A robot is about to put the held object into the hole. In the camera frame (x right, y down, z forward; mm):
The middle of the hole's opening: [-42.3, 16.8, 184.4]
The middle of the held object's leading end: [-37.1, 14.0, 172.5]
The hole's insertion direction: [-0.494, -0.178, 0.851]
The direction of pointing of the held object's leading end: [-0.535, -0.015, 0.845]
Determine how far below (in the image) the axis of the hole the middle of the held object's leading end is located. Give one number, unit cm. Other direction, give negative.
-0.52

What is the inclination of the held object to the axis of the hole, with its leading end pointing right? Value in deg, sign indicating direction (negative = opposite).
-3

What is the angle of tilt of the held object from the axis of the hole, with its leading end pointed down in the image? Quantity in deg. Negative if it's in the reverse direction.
9

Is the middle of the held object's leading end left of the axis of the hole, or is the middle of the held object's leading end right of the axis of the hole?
left
